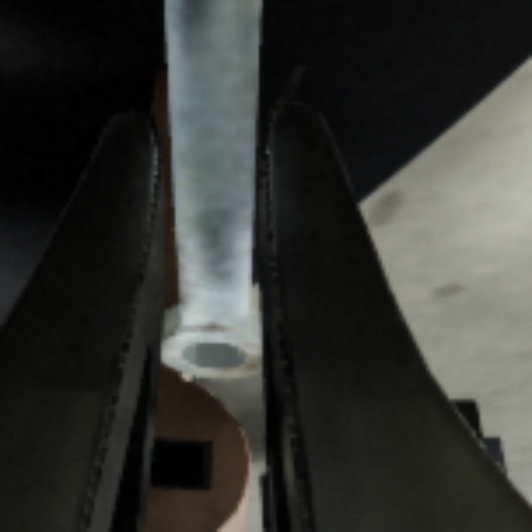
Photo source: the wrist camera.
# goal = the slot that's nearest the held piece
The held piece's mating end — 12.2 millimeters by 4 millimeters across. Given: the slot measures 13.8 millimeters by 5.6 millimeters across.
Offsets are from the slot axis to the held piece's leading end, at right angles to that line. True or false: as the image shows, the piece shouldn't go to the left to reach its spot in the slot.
False
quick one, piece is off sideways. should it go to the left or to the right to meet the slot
to the left
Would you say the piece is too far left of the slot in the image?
No
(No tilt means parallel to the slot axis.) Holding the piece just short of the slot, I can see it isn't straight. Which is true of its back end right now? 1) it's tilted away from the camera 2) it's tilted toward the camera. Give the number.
1
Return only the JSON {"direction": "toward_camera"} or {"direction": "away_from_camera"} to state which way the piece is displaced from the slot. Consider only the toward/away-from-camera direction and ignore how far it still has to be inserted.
{"direction": "away_from_camera"}
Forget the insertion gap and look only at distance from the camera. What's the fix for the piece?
Move it toward the camera.
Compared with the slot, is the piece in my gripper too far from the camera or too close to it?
It's too far from the camera.
